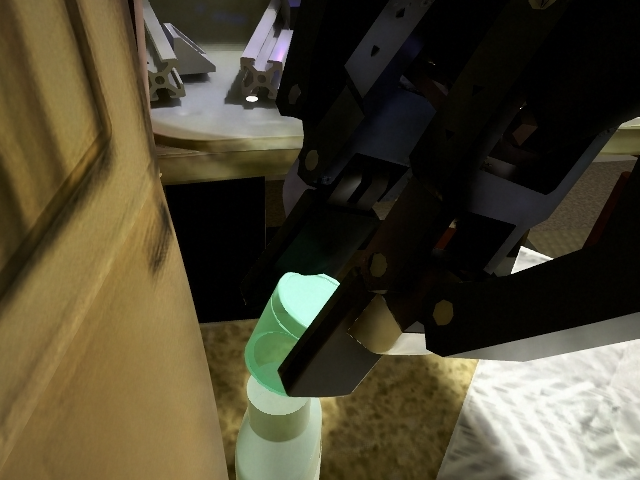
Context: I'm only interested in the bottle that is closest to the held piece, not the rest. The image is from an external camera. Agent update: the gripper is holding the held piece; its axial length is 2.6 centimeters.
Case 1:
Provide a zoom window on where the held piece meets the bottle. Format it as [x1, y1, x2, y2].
[180, 280, 380, 480]
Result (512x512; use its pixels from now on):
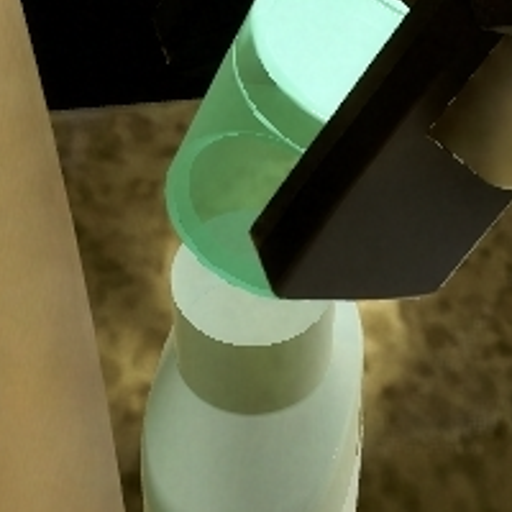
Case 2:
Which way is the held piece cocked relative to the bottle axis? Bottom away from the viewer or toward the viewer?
Toward
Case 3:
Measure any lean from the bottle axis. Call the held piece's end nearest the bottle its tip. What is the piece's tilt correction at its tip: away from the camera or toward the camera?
The tip needs 3° away from the camera.
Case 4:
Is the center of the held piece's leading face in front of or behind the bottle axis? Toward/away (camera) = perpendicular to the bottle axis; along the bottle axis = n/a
Behind
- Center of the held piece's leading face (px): (263, 213)
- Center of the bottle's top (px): (253, 275)
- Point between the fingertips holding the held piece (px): (281, 157)
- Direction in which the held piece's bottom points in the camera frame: [-0.39, 0.73, 0.56]
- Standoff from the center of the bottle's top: 4.8 mm
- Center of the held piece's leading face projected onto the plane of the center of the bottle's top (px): (263, 242)
